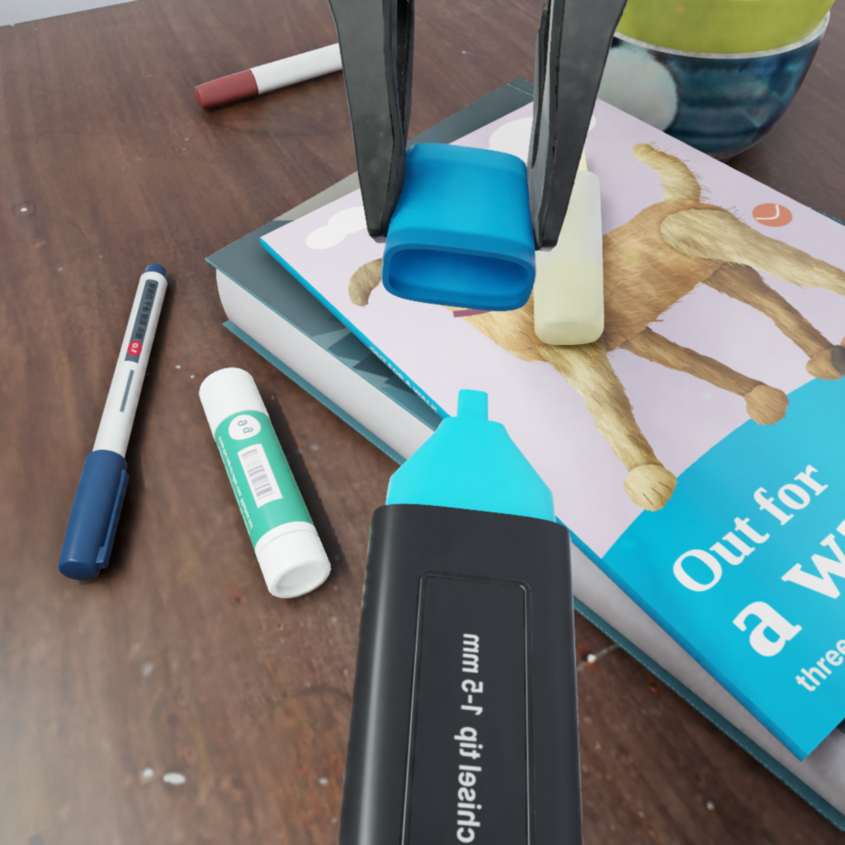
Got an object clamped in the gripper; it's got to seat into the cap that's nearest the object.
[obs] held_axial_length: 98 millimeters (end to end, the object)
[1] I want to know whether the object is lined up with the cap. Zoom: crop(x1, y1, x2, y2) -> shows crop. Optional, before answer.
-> crop(260, 140, 730, 610)
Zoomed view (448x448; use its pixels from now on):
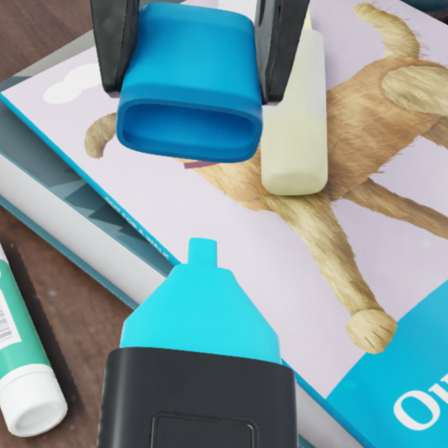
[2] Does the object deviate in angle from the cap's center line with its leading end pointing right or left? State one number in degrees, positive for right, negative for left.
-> 0
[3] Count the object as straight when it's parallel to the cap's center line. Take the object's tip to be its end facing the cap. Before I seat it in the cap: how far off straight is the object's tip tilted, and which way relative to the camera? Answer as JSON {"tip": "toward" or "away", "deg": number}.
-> {"tip": "toward", "deg": 2}
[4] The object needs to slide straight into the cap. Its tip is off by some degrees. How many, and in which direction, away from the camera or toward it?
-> 2 degrees, toward the camera.
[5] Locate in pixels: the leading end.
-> [202, 238]
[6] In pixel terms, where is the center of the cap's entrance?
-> [188, 131]
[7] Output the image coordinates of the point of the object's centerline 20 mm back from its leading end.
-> [199, 343]
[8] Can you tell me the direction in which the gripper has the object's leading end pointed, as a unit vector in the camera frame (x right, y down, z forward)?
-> [0.06, -0.80, 0.59]
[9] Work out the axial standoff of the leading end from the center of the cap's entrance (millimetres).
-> 25.5 mm
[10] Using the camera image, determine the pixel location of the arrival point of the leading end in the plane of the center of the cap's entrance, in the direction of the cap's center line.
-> [207, 134]
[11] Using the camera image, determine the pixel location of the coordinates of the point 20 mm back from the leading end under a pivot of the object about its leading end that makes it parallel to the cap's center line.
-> [198, 340]
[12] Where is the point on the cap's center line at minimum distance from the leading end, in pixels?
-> [182, 235]
